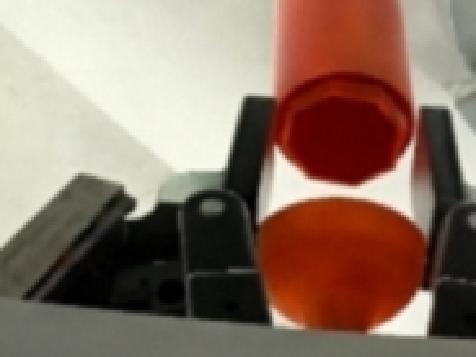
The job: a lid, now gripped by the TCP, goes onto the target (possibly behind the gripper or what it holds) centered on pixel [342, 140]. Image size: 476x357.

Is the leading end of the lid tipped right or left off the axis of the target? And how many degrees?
left, 0.3 deg

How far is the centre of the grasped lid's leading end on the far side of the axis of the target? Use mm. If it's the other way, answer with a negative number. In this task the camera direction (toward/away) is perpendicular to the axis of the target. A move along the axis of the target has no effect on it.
-6

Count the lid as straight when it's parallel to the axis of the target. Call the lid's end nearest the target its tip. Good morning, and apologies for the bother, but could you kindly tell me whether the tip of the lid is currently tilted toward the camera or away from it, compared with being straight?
Toward
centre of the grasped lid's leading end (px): (338, 254)
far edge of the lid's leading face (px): (335, 307)
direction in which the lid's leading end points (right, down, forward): [0.03, -0.66, 0.75]
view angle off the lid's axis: 51.1 deg
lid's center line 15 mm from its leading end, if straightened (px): (335, 313)
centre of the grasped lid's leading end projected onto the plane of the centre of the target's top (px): (347, 119)
